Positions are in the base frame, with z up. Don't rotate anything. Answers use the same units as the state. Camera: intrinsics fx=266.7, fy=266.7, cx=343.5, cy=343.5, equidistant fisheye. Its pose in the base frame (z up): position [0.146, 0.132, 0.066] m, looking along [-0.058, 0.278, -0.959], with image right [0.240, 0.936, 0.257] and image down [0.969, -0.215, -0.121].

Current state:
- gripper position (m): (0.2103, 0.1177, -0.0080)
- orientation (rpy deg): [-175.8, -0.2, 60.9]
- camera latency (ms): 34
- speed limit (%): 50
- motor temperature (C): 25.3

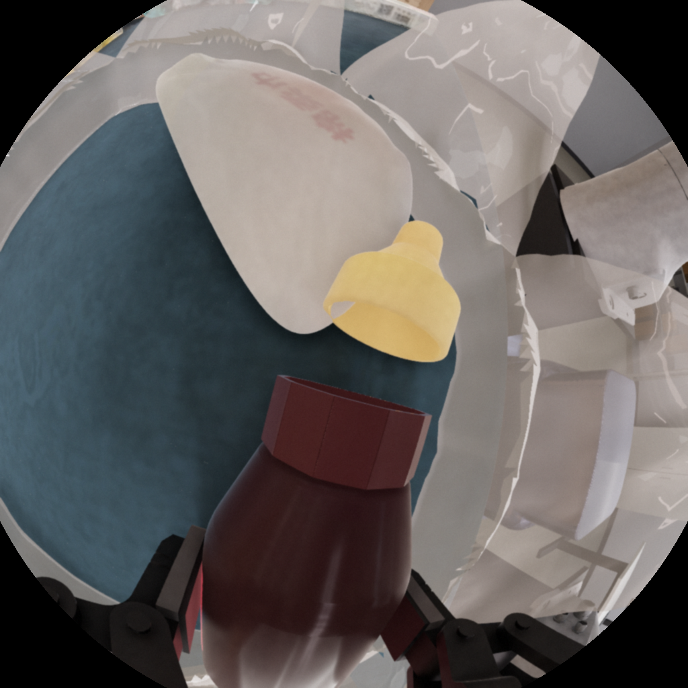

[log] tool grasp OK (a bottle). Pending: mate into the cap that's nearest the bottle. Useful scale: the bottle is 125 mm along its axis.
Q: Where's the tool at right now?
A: (0.2103, 0.1177, -0.0080)
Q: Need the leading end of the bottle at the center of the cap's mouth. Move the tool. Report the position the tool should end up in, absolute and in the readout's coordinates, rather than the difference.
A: (0.1966, 0.1366, -0.0255)
